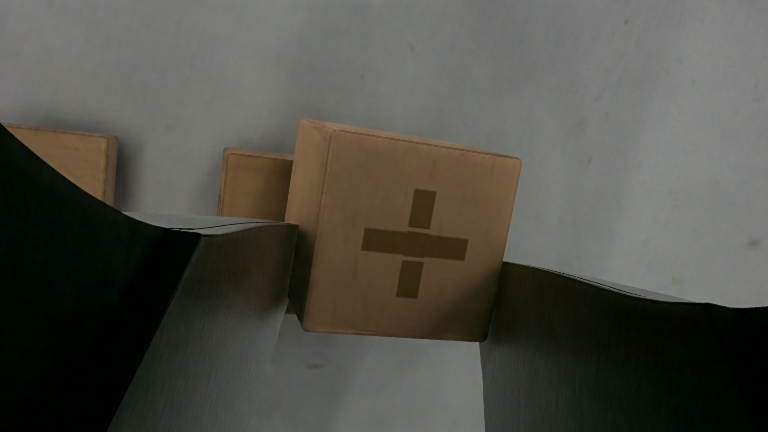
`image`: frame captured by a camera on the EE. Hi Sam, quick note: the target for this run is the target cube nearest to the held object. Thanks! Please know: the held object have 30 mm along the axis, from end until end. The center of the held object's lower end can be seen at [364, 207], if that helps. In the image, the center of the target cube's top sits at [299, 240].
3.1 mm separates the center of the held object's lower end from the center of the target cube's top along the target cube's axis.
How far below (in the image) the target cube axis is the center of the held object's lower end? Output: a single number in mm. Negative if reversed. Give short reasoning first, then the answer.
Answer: Leading end at [364, 207], target cube at [299, 240]
Gap along the axis ≈ 3.1 mm
Pushed straight on, it lands at [361, 205]
Its miss has a component of 32.2 px toward the top of the picture
Scale that way ≈ 5.11 px/mm
Offset = 32.2 / 5.11 = 6.3 mm
Final answer: -6.3

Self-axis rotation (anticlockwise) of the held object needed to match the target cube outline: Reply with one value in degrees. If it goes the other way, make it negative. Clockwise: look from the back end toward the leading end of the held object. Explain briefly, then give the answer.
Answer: Across its leading end, its midline runs from [352, 281] to [377, 129]
Matched to the target cube, that would run from [354, 282] to [376, 129]
So it's rolled about 1° clockwise
Final answer: 1

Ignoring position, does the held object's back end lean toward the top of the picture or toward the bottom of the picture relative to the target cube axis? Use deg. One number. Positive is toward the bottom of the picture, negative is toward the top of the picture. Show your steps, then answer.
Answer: Leading end at [364, 207]
30 mm back along its center line: [416, 244]
If it were straight, that would be at [411, 233]
The difference has a component of 11.0 px toward the bottom of the picture
At about 6.69 px/mm, that's 11.0 / 6.69 = 1.6 mm
Its back end leans asin(1.6 / 30) = 3° that way, so its leading end points toward the top of the picture
Final answer: 3

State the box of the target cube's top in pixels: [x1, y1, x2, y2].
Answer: [209, 151, 385, 320]

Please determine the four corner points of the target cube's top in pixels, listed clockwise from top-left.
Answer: [226, 151], [385, 170], [365, 320], [209, 312]

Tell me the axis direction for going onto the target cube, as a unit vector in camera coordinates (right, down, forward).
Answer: [-0.26, -0.14, 0.96]

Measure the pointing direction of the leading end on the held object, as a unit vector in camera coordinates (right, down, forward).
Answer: [-0.28, -0.19, 0.94]

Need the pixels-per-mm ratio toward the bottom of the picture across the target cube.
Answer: 5.1

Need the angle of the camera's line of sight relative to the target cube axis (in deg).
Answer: 13

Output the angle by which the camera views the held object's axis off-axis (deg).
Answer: 18

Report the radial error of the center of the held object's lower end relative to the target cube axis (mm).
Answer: 13.8
